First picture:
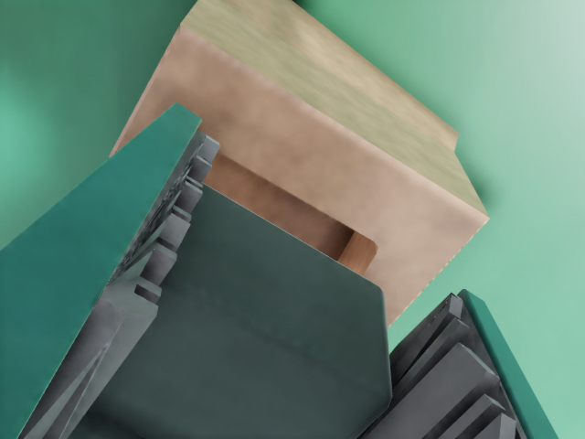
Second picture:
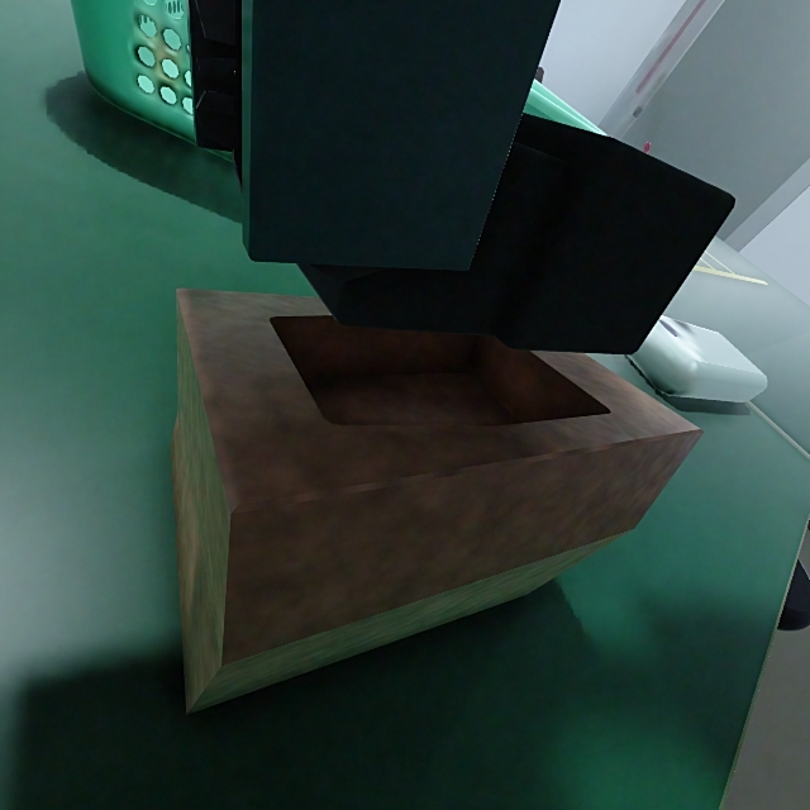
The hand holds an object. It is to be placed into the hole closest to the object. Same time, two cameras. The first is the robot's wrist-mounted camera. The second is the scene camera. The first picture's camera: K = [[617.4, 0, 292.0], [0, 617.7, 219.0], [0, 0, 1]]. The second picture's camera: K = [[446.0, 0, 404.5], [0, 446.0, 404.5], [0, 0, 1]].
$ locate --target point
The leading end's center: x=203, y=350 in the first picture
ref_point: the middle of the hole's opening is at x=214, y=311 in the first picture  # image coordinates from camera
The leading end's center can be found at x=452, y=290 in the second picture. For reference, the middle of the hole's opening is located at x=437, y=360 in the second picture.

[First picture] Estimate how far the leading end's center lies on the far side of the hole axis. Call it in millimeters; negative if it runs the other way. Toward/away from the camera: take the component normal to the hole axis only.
-3.7

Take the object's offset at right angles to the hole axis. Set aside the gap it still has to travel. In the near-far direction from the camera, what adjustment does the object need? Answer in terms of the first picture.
Move it farther from the camera.

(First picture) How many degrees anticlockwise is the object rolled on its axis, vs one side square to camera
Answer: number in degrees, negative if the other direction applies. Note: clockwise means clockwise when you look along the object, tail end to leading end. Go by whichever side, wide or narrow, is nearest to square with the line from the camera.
-15

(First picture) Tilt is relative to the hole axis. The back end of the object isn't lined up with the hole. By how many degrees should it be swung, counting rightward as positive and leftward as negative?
+4°

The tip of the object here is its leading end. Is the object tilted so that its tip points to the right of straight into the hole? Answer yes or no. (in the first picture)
yes
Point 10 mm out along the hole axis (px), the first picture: x=208, y=342
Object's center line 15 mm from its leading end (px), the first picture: x=184, y=412
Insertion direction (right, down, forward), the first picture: [0.01, -0.50, 0.87]
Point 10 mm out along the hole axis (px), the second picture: x=451, y=317
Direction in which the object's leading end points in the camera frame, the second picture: [-0.30, 0.79, 0.53]
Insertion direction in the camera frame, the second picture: [-0.24, 0.83, 0.50]
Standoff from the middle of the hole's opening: 16.4 mm
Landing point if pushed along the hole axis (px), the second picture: x=429, y=364
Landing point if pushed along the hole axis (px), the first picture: x=213, y=296

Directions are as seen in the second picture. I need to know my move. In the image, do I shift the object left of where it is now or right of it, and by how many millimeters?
Right of it, 1.3 mm

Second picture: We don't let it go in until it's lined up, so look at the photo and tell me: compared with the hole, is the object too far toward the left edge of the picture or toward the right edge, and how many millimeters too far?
Toward the left edge, 1.3 mm
